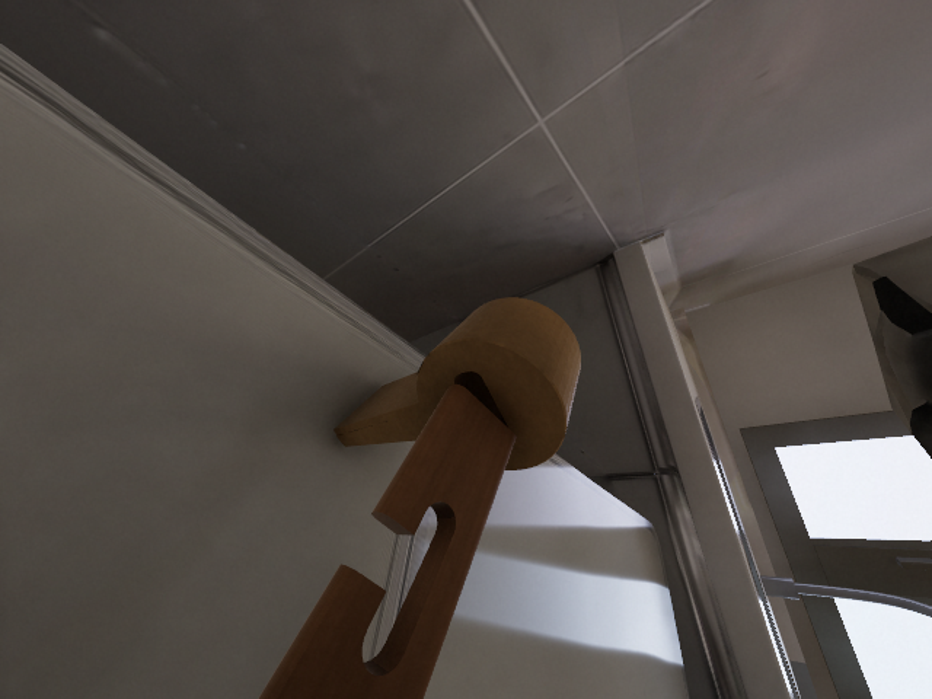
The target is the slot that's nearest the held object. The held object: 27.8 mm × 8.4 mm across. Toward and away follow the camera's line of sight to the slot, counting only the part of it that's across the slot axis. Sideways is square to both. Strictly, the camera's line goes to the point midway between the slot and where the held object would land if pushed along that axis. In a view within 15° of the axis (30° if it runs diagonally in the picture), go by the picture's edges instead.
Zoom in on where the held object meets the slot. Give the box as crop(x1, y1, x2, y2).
crop(120, 149, 670, 699)
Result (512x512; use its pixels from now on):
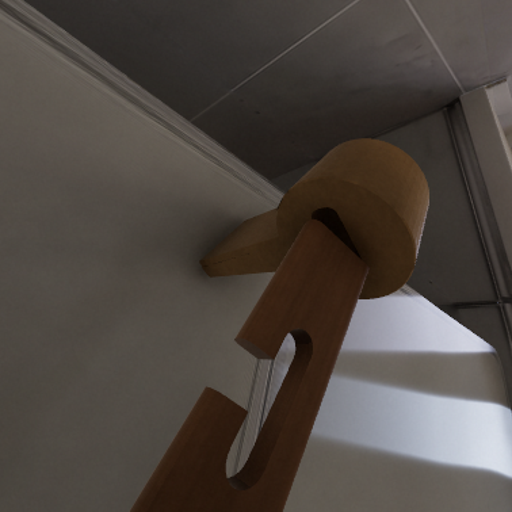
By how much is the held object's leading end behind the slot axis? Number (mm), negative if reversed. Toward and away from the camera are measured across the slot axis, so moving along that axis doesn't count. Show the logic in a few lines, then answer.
Leading end at (337, 247), slot at (339, 244)
Gap along the axis ≈ 3.8 mm
Pushed straight in, it lands at (341, 241)
Its miss has a component of 3.6 px toward the viewer
Scale that way ≈ 2.08 px/mm
Offset = 3.6 / 2.08 = 1.7 mm
Final answer: -1.7
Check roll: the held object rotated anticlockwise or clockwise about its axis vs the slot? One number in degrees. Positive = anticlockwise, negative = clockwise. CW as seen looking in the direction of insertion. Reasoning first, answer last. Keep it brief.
Across its leading end, its midline runs from (308, 220) to (364, 272)
Matched to the slot, that would run from (315, 218) to (356, 273)
So it's rolled about 14° anticlockwise
Final answer: 14
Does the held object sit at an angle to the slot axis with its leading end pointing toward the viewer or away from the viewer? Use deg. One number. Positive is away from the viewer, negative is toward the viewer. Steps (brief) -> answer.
If it were straight, the held object would be seen about 44° from end-on
It's seen about 56° from end-on
Its rear end leans 56 - 44 = 12° away from the viewer, so its leading end points toward the viewer
Final answer: -12
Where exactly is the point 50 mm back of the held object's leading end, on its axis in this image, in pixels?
(259, 412)
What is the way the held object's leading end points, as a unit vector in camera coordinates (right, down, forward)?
[0.39, -0.62, 0.68]
